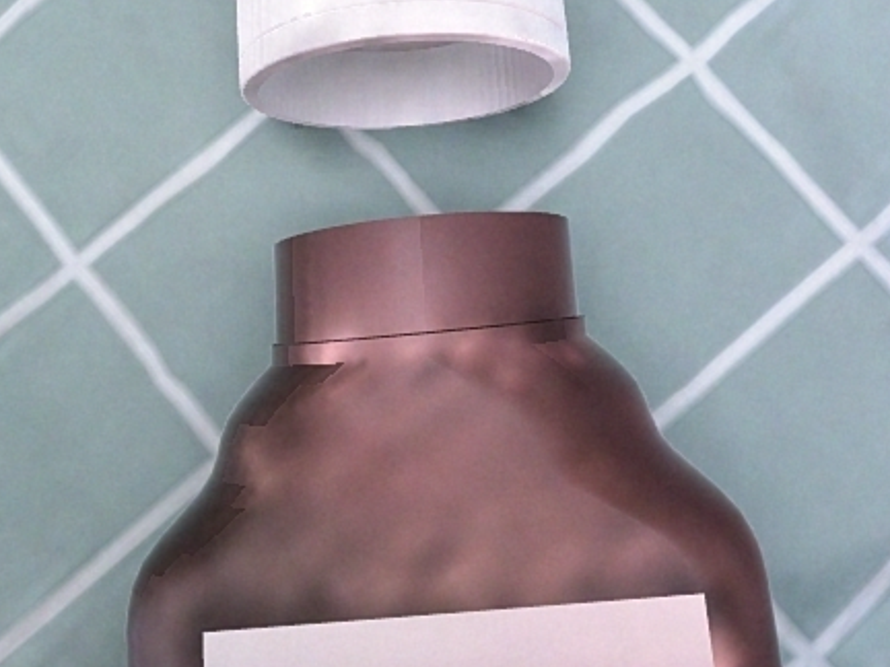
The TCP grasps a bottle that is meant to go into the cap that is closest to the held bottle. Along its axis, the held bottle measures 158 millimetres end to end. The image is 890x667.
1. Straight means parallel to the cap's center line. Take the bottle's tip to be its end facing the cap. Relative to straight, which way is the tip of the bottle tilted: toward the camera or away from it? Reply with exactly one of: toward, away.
away
